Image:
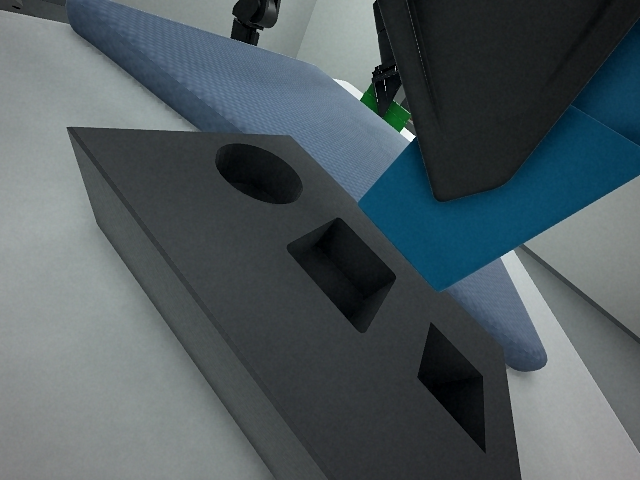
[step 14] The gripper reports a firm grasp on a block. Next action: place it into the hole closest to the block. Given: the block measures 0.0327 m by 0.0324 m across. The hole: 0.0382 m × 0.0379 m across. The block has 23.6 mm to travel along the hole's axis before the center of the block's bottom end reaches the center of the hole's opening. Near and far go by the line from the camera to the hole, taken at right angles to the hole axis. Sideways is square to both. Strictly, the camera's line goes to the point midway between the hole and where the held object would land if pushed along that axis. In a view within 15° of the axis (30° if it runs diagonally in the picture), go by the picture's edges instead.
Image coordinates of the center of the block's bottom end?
(409, 235)

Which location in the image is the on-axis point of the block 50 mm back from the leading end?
(614, 65)

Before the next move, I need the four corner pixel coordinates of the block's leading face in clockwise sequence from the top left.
(354, 202), (392, 198), (454, 260), (438, 295)

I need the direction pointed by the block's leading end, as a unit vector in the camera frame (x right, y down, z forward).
[-0.52, 0.63, 0.57]

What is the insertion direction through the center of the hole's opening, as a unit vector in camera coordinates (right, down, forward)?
[-0.49, 0.59, 0.64]

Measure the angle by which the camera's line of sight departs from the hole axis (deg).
50.8 degrees

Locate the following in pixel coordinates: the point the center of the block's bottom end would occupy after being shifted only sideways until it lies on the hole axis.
(391, 225)

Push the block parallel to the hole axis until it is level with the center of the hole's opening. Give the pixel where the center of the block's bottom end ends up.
(364, 270)

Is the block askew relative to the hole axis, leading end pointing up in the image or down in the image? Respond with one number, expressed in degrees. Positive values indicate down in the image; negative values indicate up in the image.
1.2

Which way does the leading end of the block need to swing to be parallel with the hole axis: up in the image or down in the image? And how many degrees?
up, 1.2 degrees

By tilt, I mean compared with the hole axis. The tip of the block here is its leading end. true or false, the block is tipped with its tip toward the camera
true

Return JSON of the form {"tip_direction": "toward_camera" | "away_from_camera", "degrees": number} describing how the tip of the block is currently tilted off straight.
{"tip_direction": "toward_camera", "degrees": 4.7}

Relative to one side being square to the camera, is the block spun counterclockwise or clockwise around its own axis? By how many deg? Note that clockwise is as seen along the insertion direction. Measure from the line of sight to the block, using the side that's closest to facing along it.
clockwise, 2.7 degrees

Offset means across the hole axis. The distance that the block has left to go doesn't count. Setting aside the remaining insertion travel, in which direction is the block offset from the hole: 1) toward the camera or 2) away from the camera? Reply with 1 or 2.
2

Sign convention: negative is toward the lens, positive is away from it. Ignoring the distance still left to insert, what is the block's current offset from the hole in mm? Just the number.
5

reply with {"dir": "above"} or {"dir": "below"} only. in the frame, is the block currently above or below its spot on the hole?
{"dir": "below"}

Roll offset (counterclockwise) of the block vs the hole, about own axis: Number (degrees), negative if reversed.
-8.8

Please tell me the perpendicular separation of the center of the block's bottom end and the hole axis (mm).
8 mm
